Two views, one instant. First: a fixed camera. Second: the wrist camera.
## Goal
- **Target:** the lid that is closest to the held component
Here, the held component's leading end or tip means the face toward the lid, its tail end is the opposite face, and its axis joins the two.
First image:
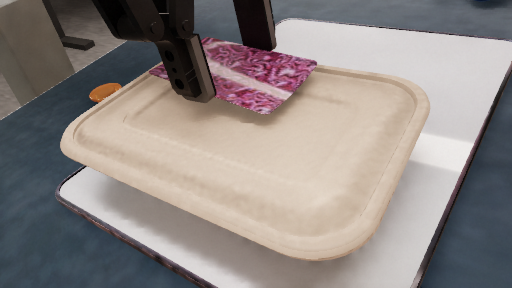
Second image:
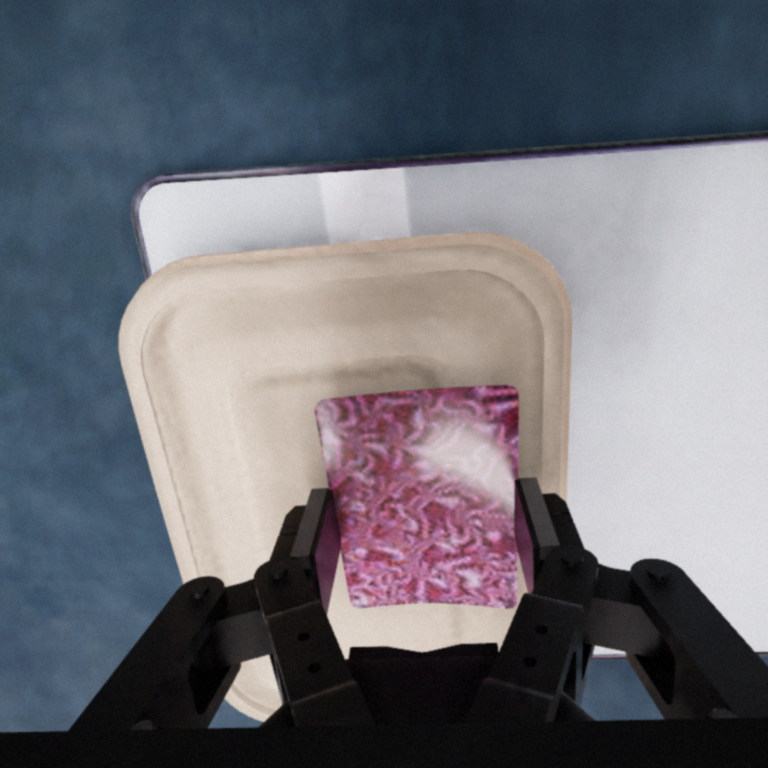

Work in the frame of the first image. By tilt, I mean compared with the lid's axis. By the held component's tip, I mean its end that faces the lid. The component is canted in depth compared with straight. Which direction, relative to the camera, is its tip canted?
Away from the camera
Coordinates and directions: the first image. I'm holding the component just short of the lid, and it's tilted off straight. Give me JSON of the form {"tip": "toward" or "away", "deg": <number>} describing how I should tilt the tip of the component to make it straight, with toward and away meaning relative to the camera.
{"tip": "toward", "deg": 3}
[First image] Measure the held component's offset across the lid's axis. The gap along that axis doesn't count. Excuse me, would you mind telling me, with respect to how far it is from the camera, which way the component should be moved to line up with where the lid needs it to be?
Nearer the camera
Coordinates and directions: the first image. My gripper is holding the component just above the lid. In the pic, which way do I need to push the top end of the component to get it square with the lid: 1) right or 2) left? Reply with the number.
2
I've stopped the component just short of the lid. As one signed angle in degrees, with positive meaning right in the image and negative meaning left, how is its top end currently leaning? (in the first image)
5°
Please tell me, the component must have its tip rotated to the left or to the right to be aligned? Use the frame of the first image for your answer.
To the right.
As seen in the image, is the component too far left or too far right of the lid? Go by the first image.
Too far right
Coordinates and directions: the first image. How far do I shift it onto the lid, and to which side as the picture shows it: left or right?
4 mm to the left
